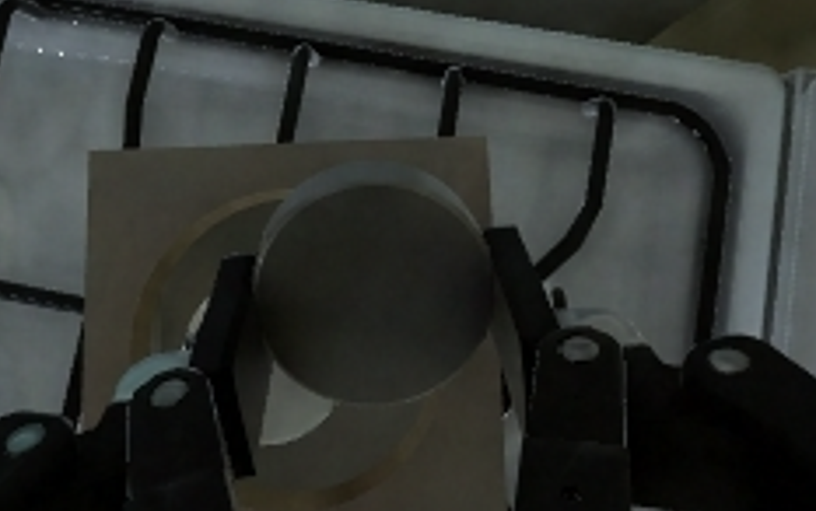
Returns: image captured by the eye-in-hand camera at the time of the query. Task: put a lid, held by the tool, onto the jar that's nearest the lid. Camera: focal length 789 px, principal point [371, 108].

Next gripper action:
Swing the lid's back end 3° to the left and 20° toward the top of the picture, pivoting on its leading end. Shift the lid 25.7 mm to the left and 22.4 mm toward the bottom of the picture. Then guide it straight on.
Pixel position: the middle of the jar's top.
[264, 358]
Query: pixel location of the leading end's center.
[371, 268]
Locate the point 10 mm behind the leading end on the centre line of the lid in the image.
[373, 290]
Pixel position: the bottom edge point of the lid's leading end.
[370, 372]
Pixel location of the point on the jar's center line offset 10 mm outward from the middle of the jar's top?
[257, 365]
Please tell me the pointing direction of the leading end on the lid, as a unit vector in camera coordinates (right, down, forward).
[-0.03, -0.20, 0.98]
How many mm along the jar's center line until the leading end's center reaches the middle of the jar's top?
Hard to tell from nearly end-on: probably 21 to 42 mm. A look from the side would help.
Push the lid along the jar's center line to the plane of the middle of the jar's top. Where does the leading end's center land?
[374, 261]
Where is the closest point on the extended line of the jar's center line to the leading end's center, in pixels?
[238, 386]
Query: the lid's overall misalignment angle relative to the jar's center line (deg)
20°
